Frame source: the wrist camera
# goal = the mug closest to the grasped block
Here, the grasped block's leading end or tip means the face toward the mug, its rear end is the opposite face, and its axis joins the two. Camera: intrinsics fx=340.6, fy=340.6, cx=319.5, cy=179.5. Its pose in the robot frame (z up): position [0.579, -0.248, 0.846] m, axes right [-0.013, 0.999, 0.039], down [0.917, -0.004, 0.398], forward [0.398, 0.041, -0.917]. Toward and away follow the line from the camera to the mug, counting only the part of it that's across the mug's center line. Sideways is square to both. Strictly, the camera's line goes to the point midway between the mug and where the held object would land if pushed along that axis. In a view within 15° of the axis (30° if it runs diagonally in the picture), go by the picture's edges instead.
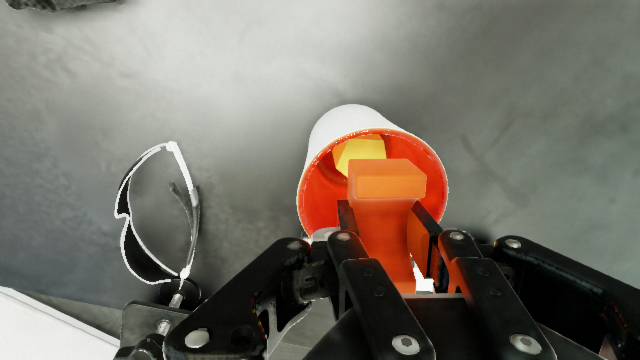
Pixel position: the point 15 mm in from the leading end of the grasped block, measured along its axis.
(380,227)

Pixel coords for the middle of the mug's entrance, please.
(373,202)

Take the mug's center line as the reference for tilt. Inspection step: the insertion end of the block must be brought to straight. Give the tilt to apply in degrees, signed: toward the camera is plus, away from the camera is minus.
6.2°

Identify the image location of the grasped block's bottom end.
(375,215)

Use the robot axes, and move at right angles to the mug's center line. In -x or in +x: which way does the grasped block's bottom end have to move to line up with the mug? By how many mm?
5.3 mm +x

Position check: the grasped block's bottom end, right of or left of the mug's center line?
Left

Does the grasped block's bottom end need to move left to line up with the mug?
No

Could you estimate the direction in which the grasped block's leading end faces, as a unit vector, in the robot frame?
[0.11, 0.01, -0.99]

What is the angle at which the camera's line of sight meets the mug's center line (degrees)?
29.3

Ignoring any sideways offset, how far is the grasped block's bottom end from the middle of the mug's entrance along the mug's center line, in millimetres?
24.9 mm

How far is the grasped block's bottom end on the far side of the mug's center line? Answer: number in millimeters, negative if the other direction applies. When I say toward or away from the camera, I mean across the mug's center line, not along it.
-6.4

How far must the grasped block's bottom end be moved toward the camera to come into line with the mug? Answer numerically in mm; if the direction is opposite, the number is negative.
-6.4

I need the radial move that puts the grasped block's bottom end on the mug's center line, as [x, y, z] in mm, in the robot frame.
[5.3, 3.9, 0.0]

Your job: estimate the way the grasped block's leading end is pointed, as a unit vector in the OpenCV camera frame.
[-0.03, -0.29, 0.96]

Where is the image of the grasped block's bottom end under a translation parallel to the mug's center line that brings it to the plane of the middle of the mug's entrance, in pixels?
(367,194)
